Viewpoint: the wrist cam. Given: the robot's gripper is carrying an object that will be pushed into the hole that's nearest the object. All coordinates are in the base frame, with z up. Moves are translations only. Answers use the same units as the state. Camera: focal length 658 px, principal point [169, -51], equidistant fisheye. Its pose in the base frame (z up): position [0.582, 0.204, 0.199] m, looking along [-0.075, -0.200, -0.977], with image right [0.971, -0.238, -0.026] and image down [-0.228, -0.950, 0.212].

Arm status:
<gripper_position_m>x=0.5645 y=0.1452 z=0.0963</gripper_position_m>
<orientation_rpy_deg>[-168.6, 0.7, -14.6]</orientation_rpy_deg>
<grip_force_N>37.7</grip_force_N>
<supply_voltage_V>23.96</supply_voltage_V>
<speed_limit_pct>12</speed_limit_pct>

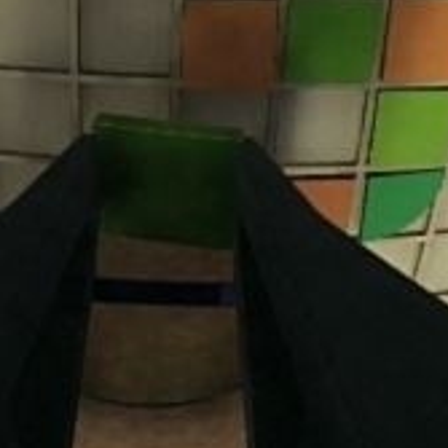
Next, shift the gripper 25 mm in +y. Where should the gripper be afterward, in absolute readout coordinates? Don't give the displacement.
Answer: x=0.5645 y=0.1702 z=0.0963
